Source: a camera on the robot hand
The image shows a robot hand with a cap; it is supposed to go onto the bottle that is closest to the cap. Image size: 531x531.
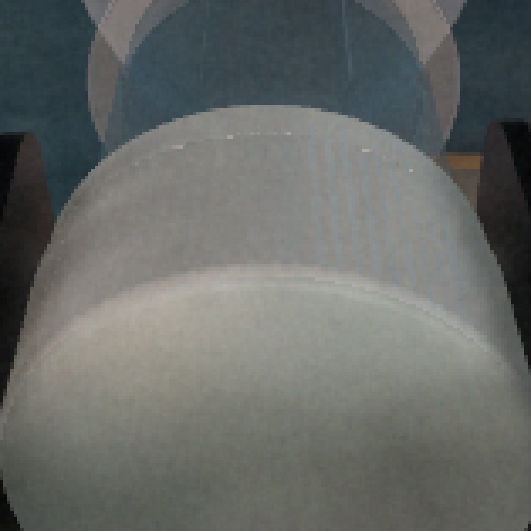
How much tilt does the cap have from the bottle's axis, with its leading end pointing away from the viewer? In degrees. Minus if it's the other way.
0
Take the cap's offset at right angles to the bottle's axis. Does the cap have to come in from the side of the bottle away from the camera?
Yes
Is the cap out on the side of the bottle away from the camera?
Yes
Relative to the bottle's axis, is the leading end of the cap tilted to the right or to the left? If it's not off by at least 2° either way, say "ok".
ok
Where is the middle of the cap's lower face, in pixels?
(266,288)
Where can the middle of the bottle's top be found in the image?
(271,222)
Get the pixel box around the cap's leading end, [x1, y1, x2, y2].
[46, 102, 490, 441]
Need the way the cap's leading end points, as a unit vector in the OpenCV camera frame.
[0.05, -0.50, 0.87]
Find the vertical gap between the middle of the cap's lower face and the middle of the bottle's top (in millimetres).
3.7
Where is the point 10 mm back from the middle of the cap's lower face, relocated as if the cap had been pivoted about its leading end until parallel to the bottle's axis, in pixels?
(265,399)
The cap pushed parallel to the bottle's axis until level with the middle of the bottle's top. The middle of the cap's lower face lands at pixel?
(266,254)
